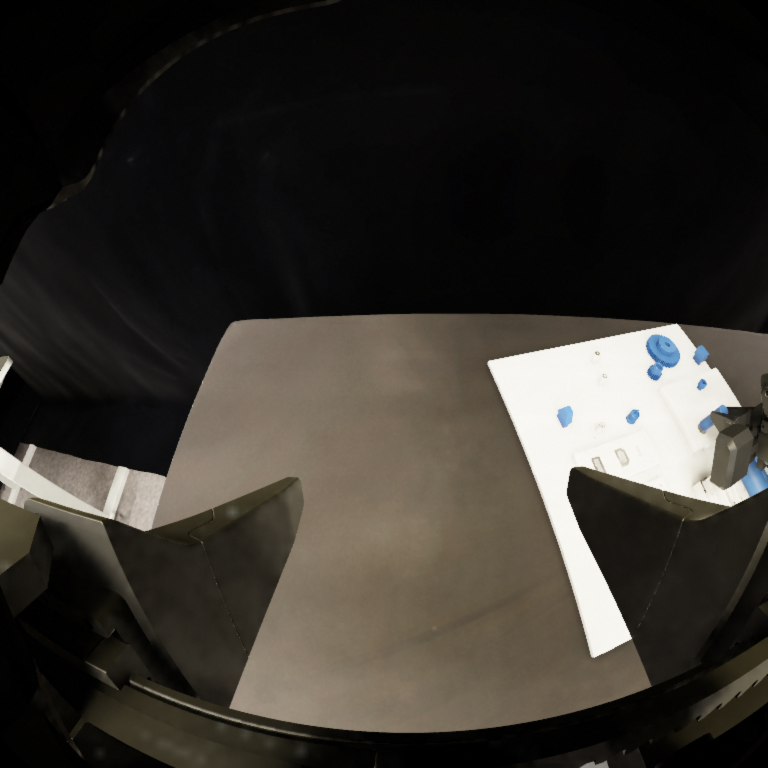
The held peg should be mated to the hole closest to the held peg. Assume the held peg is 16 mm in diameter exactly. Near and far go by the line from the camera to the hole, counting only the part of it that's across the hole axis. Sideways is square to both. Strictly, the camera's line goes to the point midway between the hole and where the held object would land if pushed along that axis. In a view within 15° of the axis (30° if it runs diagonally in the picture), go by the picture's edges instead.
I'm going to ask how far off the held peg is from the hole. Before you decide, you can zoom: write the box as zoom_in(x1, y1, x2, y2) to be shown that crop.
zoom_in(668, 370, 768, 470)
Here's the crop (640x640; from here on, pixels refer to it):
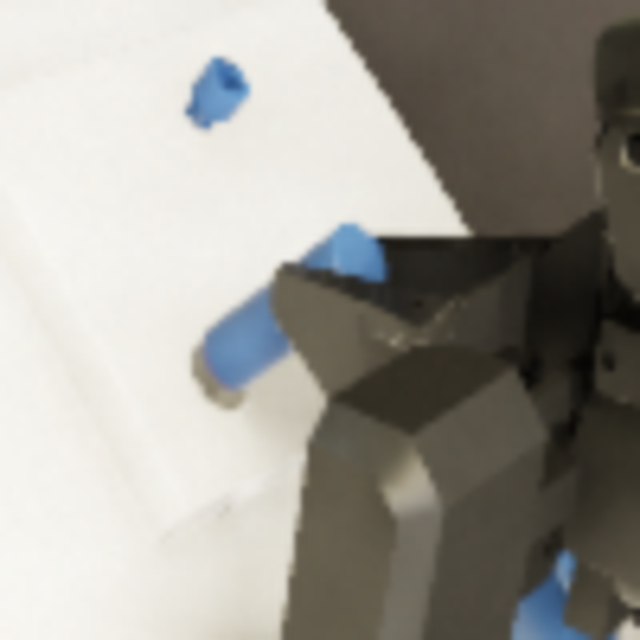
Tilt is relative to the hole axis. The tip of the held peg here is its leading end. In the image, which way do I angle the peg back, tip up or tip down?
Tip down
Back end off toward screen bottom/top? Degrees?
Toward screen bottom, 6°
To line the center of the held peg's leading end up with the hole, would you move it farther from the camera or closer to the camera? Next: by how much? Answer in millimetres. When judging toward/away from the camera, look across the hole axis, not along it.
Hard to tell from this view: probably between 6.0 mm closer and 4.0 mm farther. A closer look or another angle would help.
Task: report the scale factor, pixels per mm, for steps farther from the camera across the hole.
2.9
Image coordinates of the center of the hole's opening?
[219, 375]
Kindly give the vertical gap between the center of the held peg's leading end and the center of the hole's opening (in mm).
3.5 mm
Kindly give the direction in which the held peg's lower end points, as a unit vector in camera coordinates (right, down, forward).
[0.14, 0.48, 0.87]
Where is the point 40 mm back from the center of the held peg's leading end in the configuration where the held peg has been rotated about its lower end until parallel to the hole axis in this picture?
[329, 252]
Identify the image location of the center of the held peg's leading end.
[227, 356]
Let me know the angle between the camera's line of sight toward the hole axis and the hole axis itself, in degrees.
50°
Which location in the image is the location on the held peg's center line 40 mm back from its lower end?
[334, 277]
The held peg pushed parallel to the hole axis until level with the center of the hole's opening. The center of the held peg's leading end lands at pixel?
[218, 365]
